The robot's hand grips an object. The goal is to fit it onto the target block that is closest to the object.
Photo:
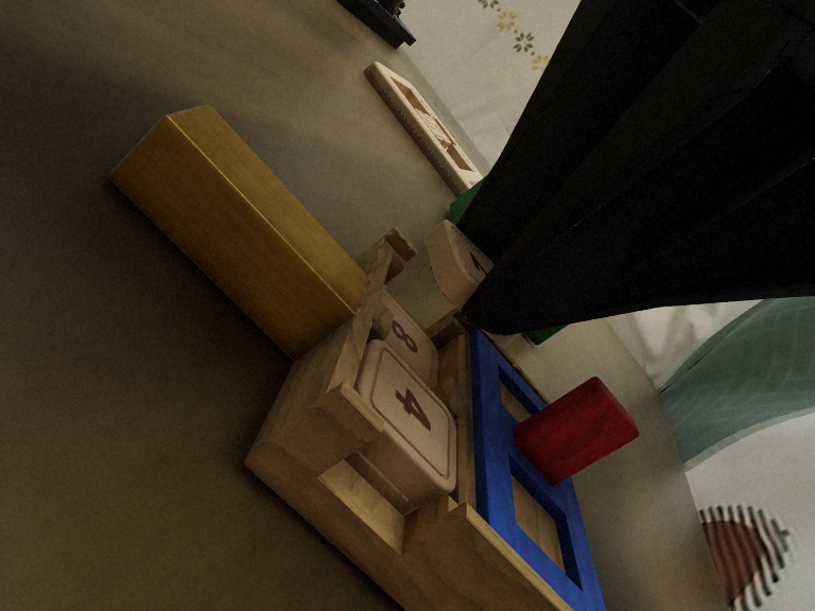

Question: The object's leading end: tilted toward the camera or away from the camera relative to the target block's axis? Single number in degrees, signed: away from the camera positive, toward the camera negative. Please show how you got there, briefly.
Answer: If it were straight, the object would be seen about 77° from end-on
It's seen about 75° from end-on
Its tail end leans 77 - 75 = 2° toward the camera, so its leading end points away from the camera
Answer: 2

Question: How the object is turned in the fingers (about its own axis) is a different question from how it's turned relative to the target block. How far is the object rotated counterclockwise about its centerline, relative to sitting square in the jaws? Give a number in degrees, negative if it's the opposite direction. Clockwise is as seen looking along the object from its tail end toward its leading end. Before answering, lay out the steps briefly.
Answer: Across its leading end, its midline runs from (427, 258) to (495, 319)
Square in the fingers, that would run from (427, 256) to (496, 320)
So it's rolled about 2° counterclockwise
Answer: 2

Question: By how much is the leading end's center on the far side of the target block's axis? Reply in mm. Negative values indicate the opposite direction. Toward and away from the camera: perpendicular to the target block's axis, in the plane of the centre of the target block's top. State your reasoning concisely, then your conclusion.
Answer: Leading end at (463, 290), target block at (404, 336)
Gap along the axis ≈ 19.8 mm
Pushed straight on, it lands at (404, 333)
Its miss has a component of 2.0 px away from the camera
Scale that way ≈ 1.29 px/mm
Offset = 2.0 / 1.29 = 1.6 mm
Answer: 1.6

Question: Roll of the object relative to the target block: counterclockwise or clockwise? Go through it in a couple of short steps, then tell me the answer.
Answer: Across its leading end, its midline runs from (427, 258) to (495, 319)
Matched to the target block, that would run from (426, 251) to (497, 327)
So it's rolled about 16° counterclockwise
Answer: Counterclockwise

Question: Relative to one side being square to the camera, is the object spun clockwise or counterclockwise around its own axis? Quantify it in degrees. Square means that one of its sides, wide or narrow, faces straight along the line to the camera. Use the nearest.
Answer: Counterclockwise, 34°

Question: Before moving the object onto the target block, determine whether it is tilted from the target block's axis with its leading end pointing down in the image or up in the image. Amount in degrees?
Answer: Down, 1°
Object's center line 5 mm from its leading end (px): (478, 278)
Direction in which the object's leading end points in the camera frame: [-0.73, 0.59, 0.34]
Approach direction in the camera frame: [-0.76, 0.58, 0.31]
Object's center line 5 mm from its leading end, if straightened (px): (478, 278)
